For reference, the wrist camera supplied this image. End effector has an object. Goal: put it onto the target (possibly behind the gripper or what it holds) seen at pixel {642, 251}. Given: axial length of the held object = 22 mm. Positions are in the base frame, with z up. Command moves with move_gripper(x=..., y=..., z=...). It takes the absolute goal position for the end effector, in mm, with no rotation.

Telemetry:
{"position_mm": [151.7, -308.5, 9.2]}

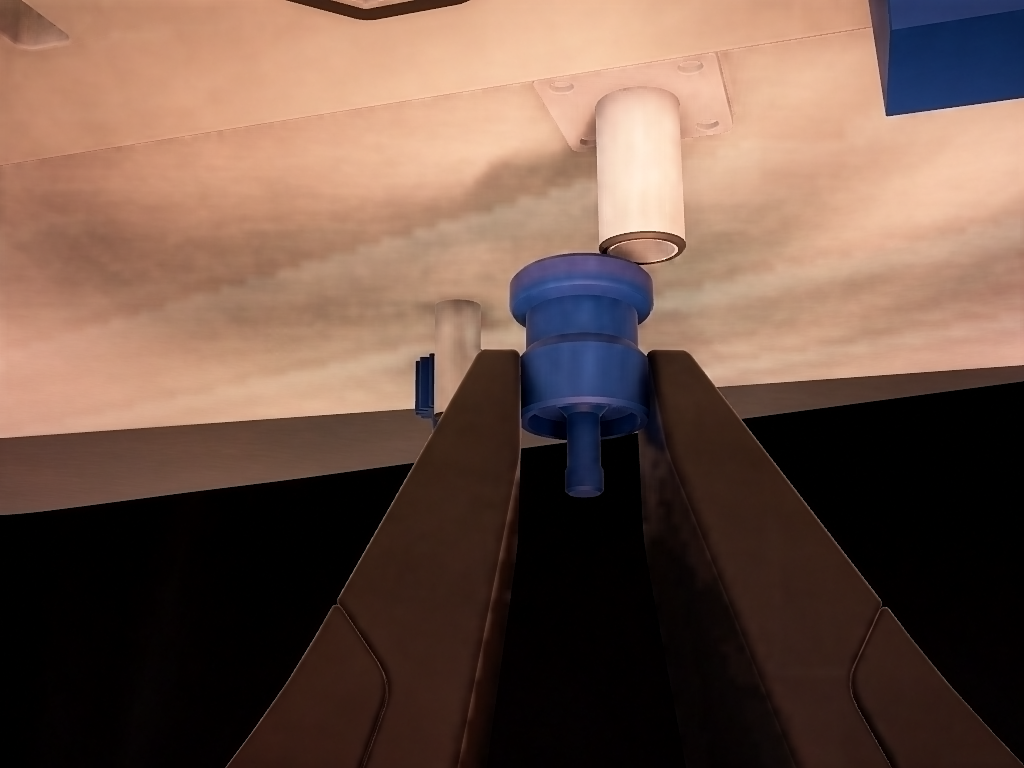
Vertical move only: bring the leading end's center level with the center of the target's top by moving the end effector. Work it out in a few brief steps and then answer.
Now at [151.7, -308.5, 9.2]
Move by [0.0, 0.0, -1.5]
x: 151.7 + 0.0 = 151.7
y: -308.5 + 0.0 = -308.5
z: 9.2 - 1.5 = 7.7
Answer: move_gripper(x=151.7, y=-308.5, z=7.7)

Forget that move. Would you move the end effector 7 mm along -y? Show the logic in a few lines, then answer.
Now at [151.7, -308.5, 9.2]
Move by [0.0, -7.0, 0.0]
x: 151.7 + 0.0 = 151.7
y: -308.5 - 7.0 = -315.5
z: 9.2 + 0.0 = 9.2
Answer: move_gripper(x=151.7, y=-315.5, z=9.2)
